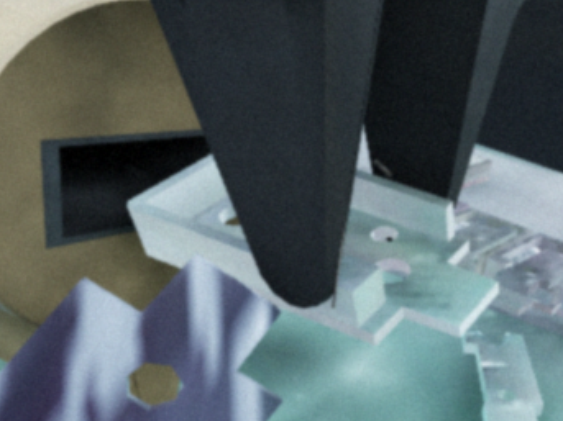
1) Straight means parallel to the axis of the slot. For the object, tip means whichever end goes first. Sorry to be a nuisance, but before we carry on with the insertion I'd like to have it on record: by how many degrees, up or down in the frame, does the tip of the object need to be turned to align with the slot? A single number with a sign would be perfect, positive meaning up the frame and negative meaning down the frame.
+3°
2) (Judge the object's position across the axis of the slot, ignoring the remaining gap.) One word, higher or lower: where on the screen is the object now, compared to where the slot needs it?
higher
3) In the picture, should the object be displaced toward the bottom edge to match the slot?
Yes
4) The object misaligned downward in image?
No
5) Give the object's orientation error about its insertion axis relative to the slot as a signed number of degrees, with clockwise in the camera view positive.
-20°
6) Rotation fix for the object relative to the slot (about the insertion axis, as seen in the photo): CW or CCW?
CW
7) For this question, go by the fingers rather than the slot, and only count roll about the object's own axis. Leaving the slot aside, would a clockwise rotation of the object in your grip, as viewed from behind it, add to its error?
No
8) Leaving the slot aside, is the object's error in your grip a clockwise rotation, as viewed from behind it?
No
